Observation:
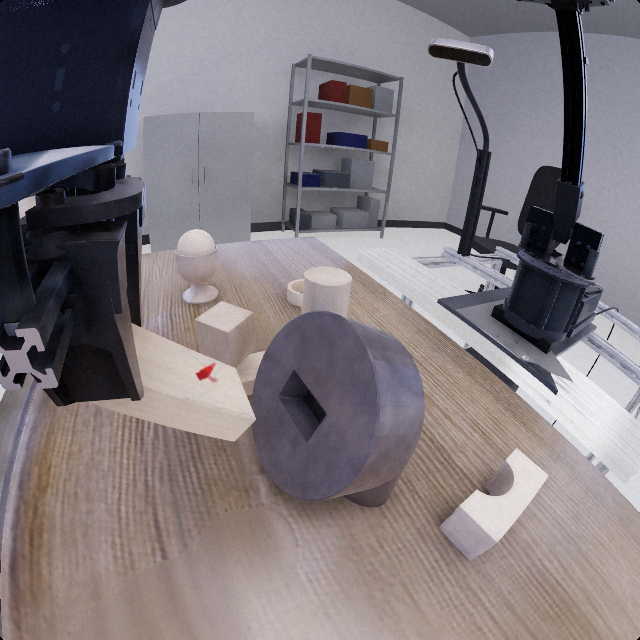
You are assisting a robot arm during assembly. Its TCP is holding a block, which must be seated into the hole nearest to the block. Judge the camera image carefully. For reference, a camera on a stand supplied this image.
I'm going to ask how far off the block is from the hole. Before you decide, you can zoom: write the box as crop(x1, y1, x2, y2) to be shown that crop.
crop(50, 270, 380, 600)
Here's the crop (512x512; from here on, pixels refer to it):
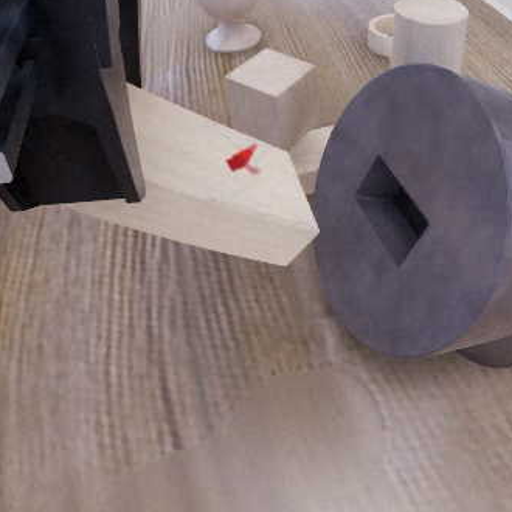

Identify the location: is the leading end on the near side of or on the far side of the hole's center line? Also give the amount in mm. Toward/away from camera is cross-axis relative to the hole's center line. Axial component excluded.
2.4 mm to the far side

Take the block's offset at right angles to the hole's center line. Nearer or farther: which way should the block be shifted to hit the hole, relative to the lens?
Nearer

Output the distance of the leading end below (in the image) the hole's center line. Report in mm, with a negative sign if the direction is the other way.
2.0

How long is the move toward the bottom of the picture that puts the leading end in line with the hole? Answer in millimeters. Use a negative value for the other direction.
-2.0

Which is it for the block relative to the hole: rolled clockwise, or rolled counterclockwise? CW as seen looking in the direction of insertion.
clockwise

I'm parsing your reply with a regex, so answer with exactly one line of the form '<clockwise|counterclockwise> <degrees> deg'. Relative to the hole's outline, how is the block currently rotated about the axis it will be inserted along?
clockwise 5.5 deg

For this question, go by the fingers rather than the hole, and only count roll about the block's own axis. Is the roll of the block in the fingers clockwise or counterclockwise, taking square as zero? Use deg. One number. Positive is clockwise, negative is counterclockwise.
-0.8

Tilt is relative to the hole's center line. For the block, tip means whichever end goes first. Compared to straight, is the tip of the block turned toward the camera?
No
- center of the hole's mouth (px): (388, 208)
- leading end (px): (287, 207)
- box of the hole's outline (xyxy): [353, 153, 429, 268]
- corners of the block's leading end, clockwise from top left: (289, 151), (321, 232), (286, 267), (260, 186)
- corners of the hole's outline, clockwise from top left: (378, 153), (429, 223), (398, 268), (353, 196)
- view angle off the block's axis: 54.2°
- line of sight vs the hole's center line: 50.7°
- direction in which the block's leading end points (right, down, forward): [0.60, 0.39, 0.69]
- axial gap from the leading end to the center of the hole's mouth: 32.5 mm
